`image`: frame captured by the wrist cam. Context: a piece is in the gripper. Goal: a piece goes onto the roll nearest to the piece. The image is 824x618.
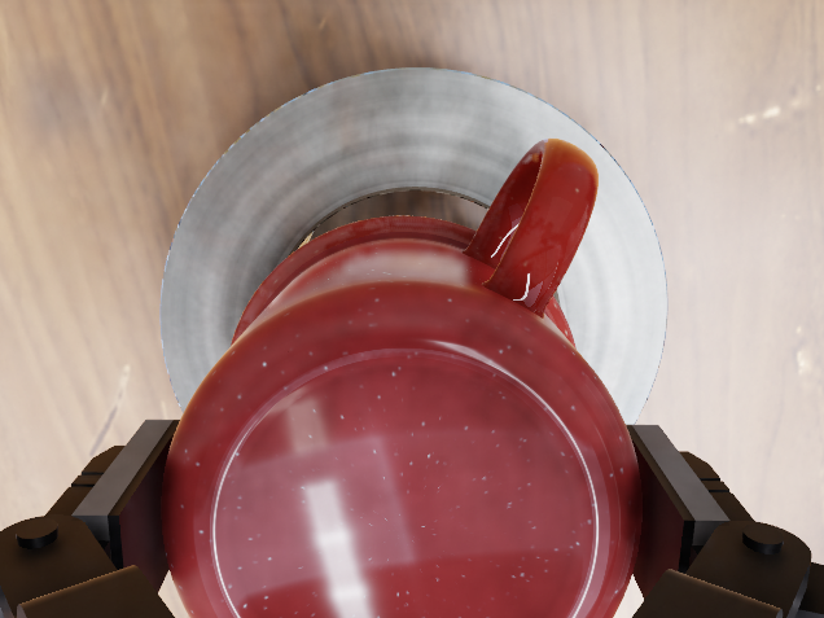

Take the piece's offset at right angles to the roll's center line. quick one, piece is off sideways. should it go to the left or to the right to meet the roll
to the right

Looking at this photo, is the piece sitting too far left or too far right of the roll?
It's sitting too far left.

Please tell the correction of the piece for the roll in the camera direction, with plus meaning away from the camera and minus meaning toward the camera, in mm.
-10.7 mm

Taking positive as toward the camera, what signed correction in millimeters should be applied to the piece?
+10.7 mm

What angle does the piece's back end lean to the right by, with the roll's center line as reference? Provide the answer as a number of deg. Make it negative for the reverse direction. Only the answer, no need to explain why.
0.9

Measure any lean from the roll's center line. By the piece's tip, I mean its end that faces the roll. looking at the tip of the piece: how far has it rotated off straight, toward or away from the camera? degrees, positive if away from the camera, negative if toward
+4.4°

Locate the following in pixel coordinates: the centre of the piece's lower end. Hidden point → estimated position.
(403, 392)

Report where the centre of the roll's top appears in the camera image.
(412, 335)

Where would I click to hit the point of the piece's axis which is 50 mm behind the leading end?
(403, 465)

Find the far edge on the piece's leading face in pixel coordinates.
(396, 555)

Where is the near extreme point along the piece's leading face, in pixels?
(411, 215)

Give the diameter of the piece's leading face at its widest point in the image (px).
353 px

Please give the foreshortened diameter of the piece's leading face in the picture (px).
338 px

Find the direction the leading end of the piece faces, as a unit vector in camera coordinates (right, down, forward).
[-0.01, -0.18, 0.98]

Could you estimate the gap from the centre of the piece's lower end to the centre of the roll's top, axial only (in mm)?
16.1 mm

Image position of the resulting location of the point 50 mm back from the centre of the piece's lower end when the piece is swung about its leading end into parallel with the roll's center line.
(398, 483)

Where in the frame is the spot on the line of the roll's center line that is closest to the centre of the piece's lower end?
(411, 353)

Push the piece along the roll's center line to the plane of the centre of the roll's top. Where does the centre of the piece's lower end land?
(404, 371)
